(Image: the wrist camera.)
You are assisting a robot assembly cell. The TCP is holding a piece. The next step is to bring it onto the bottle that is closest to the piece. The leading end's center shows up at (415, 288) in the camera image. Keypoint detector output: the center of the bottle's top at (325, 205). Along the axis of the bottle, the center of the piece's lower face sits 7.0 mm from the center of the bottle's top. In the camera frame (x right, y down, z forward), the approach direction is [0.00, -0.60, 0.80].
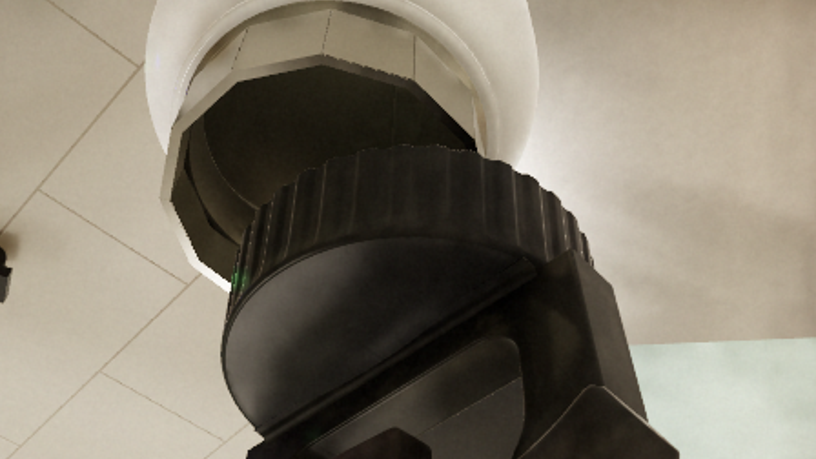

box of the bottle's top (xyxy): [160, 57, 487, 325]
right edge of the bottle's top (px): (488, 219)
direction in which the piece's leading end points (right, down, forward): [-0.01, -0.65, 0.76]
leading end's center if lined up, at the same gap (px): (322, 227)
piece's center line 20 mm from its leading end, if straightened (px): (414, 362)
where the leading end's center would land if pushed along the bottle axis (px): (416, 265)
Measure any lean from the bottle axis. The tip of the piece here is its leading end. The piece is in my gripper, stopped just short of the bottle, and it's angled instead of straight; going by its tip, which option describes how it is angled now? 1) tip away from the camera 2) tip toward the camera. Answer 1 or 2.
2
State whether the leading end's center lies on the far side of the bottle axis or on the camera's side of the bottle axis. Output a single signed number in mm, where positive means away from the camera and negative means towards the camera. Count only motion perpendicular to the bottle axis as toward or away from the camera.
+13
